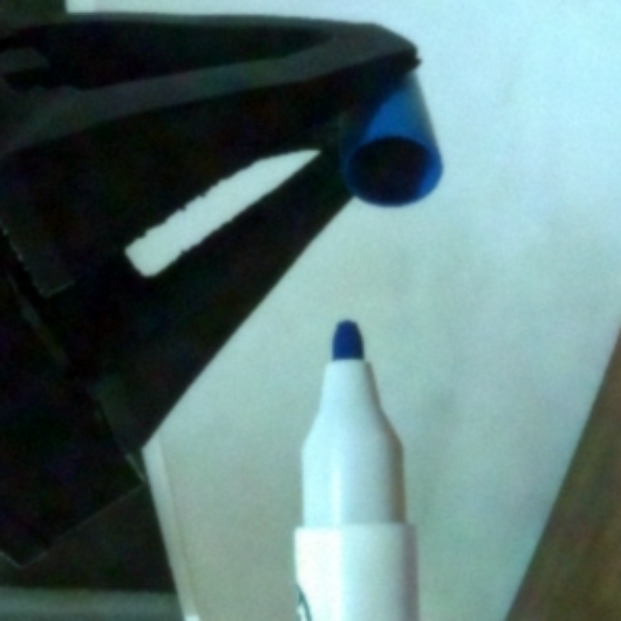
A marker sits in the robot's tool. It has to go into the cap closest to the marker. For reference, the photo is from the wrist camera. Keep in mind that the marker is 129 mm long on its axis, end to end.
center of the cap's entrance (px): (392, 171)
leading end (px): (346, 319)
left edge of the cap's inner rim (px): (346, 174)
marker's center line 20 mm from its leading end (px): (353, 467)
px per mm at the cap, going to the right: 6.7
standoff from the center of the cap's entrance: 28 mm
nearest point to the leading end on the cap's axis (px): (409, 295)
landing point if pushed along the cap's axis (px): (340, 193)
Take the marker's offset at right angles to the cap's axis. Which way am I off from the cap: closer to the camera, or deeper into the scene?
Deeper into the scene.
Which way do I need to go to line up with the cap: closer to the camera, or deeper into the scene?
Closer to the camera.
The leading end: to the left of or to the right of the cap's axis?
left
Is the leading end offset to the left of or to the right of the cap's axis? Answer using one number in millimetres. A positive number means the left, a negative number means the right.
+8
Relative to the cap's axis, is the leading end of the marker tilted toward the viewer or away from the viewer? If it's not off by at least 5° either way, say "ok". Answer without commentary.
toward
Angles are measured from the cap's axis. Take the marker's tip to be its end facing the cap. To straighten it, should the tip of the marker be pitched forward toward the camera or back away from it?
The tip should be pitched back away from the camera.
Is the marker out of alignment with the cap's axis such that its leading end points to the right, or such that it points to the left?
right
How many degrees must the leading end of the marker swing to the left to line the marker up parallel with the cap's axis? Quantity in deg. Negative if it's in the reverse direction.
+2
